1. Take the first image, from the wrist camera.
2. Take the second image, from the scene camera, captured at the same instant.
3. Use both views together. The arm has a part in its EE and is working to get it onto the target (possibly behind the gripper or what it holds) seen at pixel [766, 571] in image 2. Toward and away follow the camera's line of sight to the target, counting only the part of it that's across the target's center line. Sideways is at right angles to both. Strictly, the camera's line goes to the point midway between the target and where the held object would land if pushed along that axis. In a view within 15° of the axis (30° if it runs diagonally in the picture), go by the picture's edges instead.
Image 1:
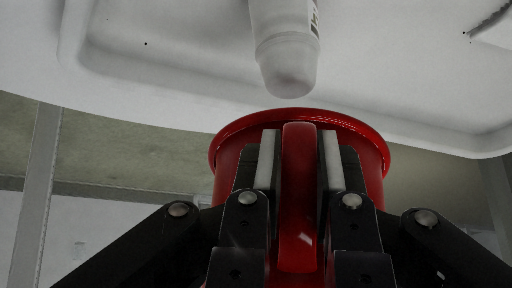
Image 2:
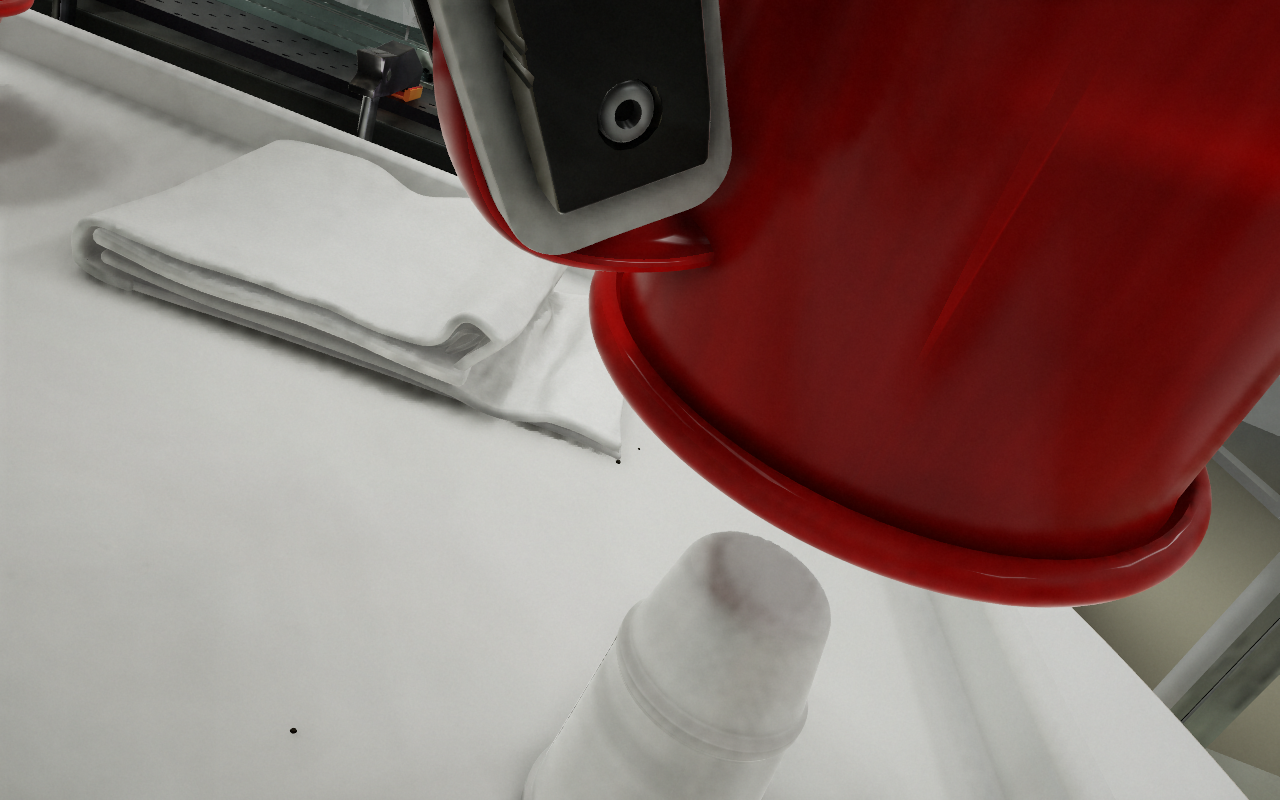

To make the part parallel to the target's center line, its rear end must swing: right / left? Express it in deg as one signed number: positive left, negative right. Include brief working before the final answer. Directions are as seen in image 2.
Leading end at (879, 371)
50 mm back along its center line: (1047, 28)
If it were straight, that would be at (1069, 36)
The difference has a component of 22.4 px left
At about 8.5 px/mm, that's 22.4 / 8.5 = 2.6 mm
Its rear end leans asin(2.6 / 50) = 3° that way, so its leading end points right
=> -3

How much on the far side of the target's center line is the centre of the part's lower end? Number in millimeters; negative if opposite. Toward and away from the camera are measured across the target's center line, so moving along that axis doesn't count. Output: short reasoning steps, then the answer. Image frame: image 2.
Image 2: leading end at (879, 371), target at (766, 571)
Image 1: leading end at (297, 159), target at (291, 90)
Let g be the gap along the axis, d the offset away from image 2's camera, and s the offset to the right in image 2
s ≈ -0.1 mm
In image 2 it looks 34.9 mm out along the axis: 0.85 g + 0.53 d = 34.9
In image 1 it looks 0.2 mm across the axis (right is positive): 0.6 d - 0.8 s = 0.2
Solving: g = 40.9 mm, d = 0.2 mm
=> 0.2

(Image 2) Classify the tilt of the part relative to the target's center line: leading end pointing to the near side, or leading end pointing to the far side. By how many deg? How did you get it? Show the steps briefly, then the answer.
If it were straight, the part would be seen about 74° from end-on
It's seen about 62° from end-on
Its rear end leans 74 - 62 = 12° to the near side, so its leading end points to the far side
=> far side, 12 degrees
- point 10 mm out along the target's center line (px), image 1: (292, 106)
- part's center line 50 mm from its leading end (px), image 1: (295, 253)
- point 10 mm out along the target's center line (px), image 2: (791, 527)
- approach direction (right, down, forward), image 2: [-0.36, 0.83, 0.42]
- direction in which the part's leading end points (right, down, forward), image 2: [-0.22, 0.78, 0.58]
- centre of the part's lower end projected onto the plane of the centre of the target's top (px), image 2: (767, 570)
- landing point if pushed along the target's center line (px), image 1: (291, 90)

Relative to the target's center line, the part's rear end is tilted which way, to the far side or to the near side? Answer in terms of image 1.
near side

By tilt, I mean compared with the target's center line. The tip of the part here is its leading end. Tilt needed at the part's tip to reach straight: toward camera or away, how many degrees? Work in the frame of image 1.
Toward, 11°
